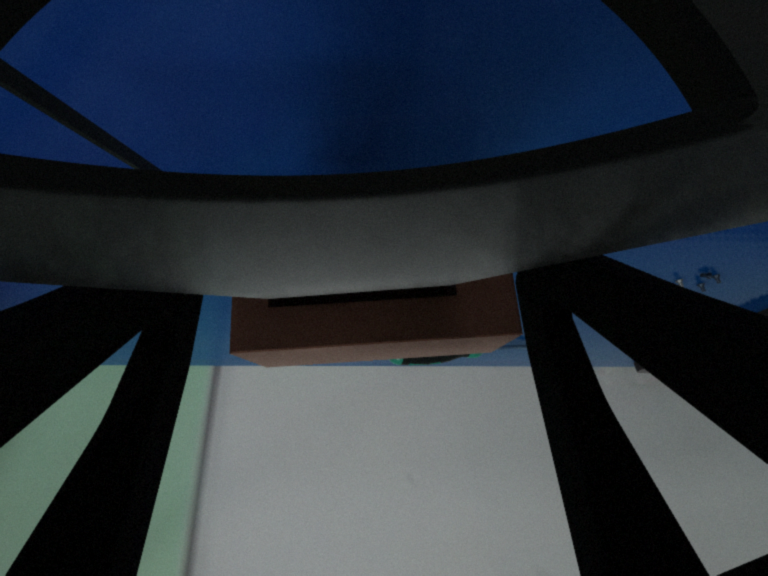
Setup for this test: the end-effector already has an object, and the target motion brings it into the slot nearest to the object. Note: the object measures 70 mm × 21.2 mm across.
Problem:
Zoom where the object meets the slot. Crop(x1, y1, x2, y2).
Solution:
crop(100, 0, 550, 450)
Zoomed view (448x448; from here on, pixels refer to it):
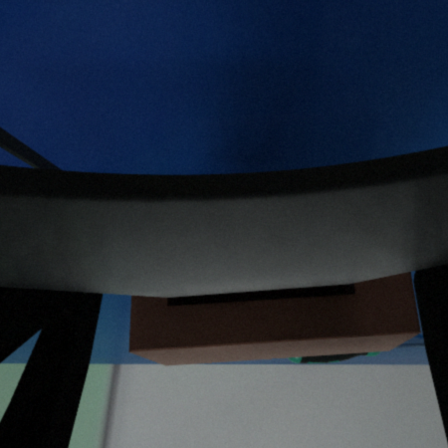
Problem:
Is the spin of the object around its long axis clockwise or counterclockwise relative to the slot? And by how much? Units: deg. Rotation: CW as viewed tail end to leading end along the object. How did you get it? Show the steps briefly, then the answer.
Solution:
Across its leading end, its midline runs from (164, 269) to (347, 256)
Matched to the slot, that would run from (164, 267) to (347, 258)
So it's rolled about 1° counterclockwise
Answer: 1° counterclockwise
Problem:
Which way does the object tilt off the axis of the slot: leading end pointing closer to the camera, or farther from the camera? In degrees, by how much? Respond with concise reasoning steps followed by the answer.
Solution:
Leading end at (257, 263)
50 mm back along its center line: (259, 244)
If it were straight, that would be at (245, 197)
The difference has a component of 45.4 px closer to the camera
At about 3.47 px/mm, that's 45.4 / 3.47 = 13.1 mm
Its tail end leans asin(13.1 / 50) = 15° that way, so its leading end points farther from the camera
Answer: 15° farther
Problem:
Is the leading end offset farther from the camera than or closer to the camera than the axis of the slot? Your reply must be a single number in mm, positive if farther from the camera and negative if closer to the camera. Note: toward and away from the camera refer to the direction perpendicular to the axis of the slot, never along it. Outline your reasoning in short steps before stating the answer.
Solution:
Leading end at (257, 263), slot at (260, 268)
Gap along the axis ≈ 11.4 mm
Pushed straight in, it lands at (259, 272)
Its miss has a component of 4.0 px closer to the camera
Scale that way ≈ 2.3 px/mm
Offset = 4.0 / 2.3 = 1.7 mm
Answer: -1.7
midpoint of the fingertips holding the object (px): (262, 259)
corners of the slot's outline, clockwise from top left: (168, 244), (348, 233), (355, 294), (167, 306)
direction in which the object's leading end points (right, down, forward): [-0.07, 0.04, 1.00]
